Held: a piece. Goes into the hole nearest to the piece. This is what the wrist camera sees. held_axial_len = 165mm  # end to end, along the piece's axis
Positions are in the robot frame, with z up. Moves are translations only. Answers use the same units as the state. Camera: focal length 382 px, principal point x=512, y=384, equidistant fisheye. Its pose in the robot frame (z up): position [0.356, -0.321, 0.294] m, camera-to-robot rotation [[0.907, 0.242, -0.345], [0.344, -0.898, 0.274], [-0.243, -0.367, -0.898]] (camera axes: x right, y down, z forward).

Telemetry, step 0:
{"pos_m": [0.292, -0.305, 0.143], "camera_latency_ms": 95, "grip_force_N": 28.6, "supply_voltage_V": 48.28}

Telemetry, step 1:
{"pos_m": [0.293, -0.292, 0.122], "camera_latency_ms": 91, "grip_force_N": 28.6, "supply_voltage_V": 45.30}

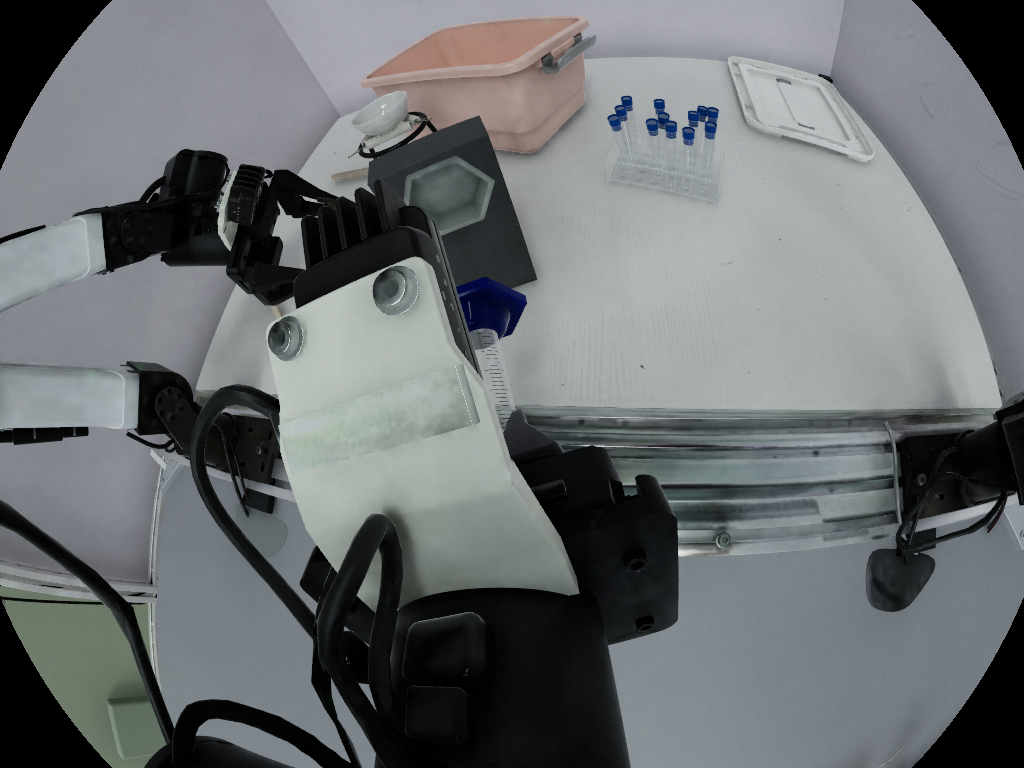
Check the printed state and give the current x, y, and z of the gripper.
[0.293, -0.292, 0.122]
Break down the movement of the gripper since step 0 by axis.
[0.001, 0.013, -0.021]
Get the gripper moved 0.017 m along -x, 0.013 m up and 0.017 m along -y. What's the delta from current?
[-0.017, -0.017, 0.013]
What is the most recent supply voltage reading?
45.30 V
